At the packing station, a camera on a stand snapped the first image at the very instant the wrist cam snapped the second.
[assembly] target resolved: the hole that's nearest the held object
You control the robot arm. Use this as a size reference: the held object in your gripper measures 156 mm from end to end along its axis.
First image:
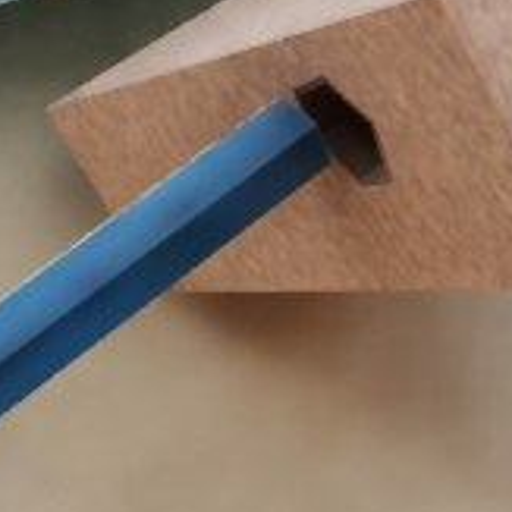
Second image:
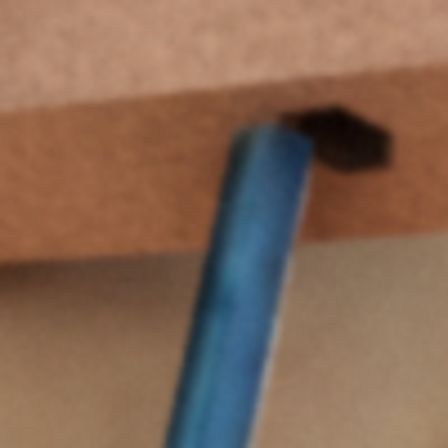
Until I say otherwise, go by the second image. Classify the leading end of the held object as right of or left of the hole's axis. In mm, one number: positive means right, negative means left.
-5.2
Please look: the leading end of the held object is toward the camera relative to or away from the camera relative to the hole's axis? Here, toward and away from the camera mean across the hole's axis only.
Away
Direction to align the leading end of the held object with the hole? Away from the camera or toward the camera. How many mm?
Toward, 1.9 mm
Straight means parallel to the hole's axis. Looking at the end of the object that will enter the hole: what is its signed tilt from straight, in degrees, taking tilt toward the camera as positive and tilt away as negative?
3°
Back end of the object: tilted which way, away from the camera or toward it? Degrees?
Away from the camera, 3°
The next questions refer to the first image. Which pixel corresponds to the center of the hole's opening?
(343, 131)
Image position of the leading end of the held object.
(301, 128)
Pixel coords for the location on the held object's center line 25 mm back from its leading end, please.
(45, 320)
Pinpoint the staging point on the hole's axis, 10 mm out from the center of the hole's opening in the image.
(240, 201)
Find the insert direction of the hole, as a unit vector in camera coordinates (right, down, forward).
[0.72, -0.55, 0.43]
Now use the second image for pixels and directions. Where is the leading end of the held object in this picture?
(277, 142)
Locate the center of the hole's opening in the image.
(340, 140)
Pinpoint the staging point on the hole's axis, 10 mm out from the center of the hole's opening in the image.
(315, 242)
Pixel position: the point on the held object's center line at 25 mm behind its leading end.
(219, 408)
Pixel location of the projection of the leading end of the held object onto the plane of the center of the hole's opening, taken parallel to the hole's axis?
(278, 137)
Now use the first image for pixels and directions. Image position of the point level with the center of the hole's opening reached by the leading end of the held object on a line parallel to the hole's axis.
(305, 126)
